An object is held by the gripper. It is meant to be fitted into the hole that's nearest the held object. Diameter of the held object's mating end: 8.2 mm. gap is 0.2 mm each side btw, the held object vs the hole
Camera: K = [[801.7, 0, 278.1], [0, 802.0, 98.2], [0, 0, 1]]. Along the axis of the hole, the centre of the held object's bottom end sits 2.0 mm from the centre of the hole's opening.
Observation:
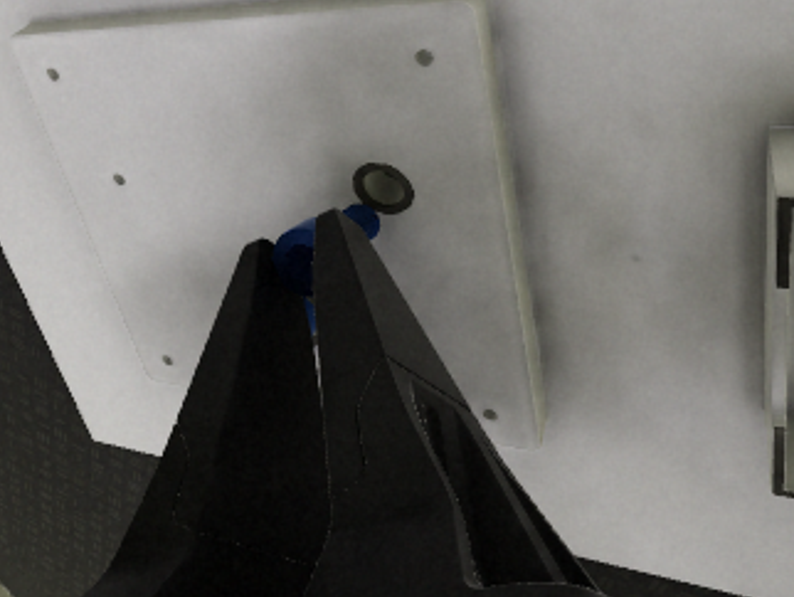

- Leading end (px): (361, 222)
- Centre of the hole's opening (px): (382, 189)
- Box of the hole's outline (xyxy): [362, 170, 403, 207]
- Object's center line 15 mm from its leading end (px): (332, 242)
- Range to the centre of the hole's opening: 16.6 cm
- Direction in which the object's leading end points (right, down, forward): [0.46, -0.13, 0.88]
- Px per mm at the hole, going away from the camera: 3.8
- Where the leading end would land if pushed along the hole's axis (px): (365, 216)
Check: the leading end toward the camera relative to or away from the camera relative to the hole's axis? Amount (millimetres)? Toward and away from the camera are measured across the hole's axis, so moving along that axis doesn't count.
9 mm away
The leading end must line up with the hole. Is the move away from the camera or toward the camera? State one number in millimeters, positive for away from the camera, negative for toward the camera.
-9
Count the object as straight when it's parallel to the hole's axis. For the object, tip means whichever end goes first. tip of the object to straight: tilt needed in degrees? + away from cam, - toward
-17.9°
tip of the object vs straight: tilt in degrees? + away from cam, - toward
+17.9°
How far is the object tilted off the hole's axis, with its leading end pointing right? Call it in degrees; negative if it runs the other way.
11.3
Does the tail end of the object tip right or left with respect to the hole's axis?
Left
